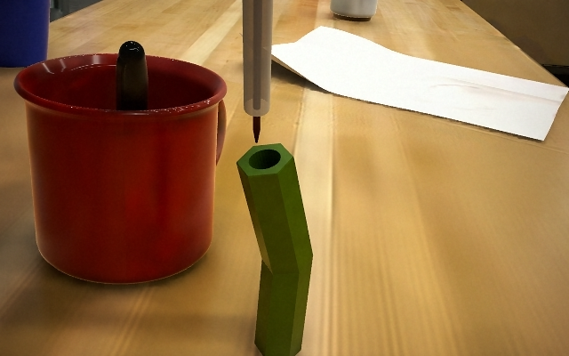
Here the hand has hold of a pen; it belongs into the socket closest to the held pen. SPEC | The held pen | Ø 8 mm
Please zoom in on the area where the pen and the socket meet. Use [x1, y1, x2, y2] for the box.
[200, 60, 320, 180]
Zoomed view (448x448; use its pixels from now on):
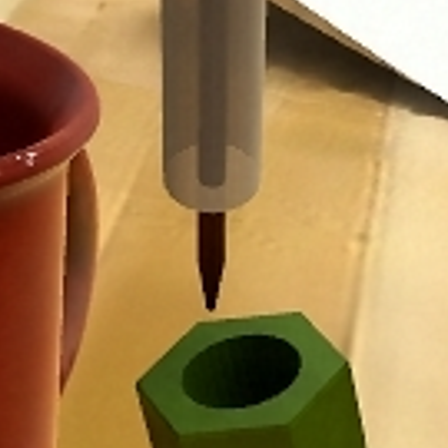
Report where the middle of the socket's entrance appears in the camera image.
[241, 371]
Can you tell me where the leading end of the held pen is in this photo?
[210, 307]
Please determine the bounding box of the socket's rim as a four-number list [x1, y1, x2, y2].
[181, 334, 301, 409]
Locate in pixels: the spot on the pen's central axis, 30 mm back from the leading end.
[212, 49]
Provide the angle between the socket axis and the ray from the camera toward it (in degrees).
55°
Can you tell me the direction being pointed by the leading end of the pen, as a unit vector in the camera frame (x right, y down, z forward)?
[-0.04, 0.62, 0.78]
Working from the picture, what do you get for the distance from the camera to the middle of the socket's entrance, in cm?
20.3 cm
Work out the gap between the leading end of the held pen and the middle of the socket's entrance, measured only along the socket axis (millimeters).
3.0 mm
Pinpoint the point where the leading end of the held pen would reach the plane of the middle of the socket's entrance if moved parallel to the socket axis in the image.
[217, 335]
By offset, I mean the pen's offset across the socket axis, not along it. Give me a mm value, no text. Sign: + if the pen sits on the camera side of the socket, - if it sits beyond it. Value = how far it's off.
-6.1
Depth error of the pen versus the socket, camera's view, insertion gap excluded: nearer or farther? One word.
farther
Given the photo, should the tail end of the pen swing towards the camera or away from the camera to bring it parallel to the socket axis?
Away
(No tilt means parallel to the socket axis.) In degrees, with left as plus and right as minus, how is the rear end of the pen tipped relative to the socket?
-9°
